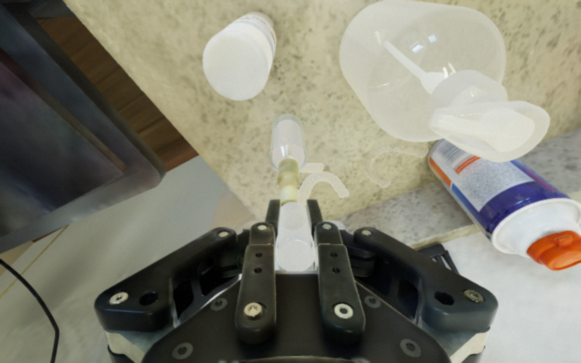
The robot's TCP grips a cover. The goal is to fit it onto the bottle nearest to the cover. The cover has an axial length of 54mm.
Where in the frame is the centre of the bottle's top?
(289, 205)
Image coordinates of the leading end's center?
(292, 216)
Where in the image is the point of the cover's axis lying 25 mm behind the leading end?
(293, 230)
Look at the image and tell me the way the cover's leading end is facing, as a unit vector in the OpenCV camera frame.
[-0.01, -0.21, 0.98]
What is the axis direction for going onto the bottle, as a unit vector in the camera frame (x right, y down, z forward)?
[-0.01, -0.60, 0.80]
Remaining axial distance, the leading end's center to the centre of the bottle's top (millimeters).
5.1 mm
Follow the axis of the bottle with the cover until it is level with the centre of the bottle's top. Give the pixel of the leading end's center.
(292, 211)
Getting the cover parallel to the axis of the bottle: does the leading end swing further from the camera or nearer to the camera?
nearer
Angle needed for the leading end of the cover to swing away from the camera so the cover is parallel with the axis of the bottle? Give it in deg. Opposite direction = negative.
-24.7
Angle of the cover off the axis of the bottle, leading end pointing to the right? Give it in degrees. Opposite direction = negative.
-0.6
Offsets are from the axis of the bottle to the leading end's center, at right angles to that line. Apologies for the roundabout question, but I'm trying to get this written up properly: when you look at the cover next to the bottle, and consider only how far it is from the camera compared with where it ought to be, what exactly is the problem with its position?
It's too far from the camera
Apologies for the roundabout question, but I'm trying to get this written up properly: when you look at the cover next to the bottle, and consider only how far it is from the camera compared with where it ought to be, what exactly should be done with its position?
Move it closer to the camera
